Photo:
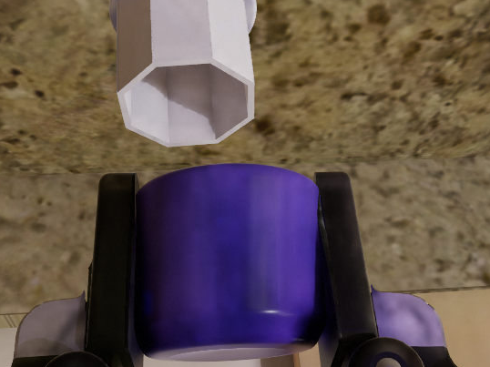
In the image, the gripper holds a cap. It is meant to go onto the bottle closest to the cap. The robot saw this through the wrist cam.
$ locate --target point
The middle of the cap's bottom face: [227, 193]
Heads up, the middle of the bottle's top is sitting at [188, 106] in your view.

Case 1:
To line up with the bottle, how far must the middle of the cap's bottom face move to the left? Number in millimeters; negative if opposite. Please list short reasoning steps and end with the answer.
Leading end at [227, 193], bottle at [188, 106]
Gap along the axis ≈ 25.8 mm
Pushed straight on, it lands at [218, 91]
Its miss has a component of 30.7 px to the right
Scale that way ≈ 4.6 px/mm
Offset = 30.7 / 4.6 = 6.7 mm
Answer: 6.7
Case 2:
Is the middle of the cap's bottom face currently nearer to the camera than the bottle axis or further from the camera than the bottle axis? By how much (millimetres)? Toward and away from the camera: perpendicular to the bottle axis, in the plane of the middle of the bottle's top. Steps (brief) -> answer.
Leading end at [227, 193], bottle at [188, 106]
Gap along the axis ≈ 25.8 mm
Pushed straight on, it lands at [218, 91]
Its miss has a component of 12.8 px nearer to the camera
Scale that way ≈ 2.96 px/mm
Offset = 12.8 / 2.96 = 4.3 mm
Answer: nearer, 4.3 mm
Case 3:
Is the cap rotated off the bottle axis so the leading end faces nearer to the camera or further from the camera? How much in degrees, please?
nearer, 13°
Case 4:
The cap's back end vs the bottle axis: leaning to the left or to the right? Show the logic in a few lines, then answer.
Leading end at [227, 193]
30 mm back along its center line: [234, 346]
If it were straight, that would be at [240, 337]
The difference has a component of 6.7 px to the left
At about 5.55 px/mm, that's 6.7 / 5.55 = 1.2 mm
Its back end leans asin(1.2 / 30) = 2° that way, so its leading end points to the right
Answer: left
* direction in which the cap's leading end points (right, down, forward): [-0.05, -0.96, 0.28]
